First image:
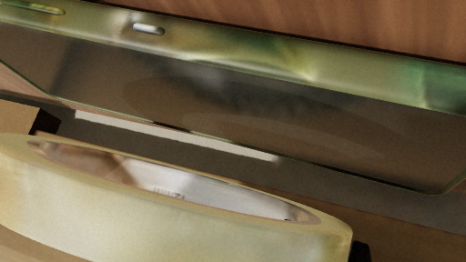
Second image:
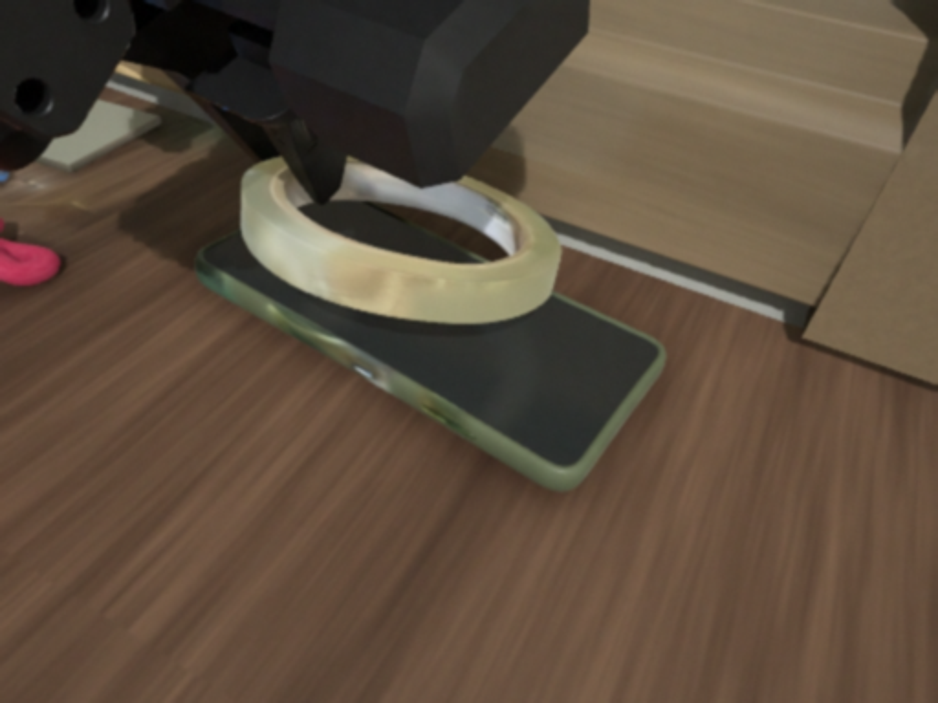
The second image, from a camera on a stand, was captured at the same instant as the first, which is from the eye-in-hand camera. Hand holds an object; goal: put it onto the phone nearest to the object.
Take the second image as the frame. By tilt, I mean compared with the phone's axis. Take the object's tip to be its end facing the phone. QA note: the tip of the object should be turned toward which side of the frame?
Right

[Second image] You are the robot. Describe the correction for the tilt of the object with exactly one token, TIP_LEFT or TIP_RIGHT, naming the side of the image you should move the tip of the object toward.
TIP_RIGHT

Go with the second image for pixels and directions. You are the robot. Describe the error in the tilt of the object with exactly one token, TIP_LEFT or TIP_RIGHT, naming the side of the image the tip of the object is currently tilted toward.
TIP_LEFT

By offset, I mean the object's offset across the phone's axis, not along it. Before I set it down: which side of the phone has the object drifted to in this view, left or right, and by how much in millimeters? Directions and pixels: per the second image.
Left, 8 millimeters

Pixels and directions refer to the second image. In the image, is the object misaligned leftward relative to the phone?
Yes

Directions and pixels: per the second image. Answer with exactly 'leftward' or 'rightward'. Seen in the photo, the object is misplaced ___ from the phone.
leftward

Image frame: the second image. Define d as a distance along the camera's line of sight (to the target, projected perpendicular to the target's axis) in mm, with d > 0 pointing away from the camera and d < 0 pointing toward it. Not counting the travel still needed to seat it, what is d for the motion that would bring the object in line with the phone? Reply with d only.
4

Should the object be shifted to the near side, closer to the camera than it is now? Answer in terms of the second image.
No

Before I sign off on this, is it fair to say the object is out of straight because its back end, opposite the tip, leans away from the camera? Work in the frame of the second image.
Yes

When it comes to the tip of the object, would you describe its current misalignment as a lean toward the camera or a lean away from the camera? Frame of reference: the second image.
Toward
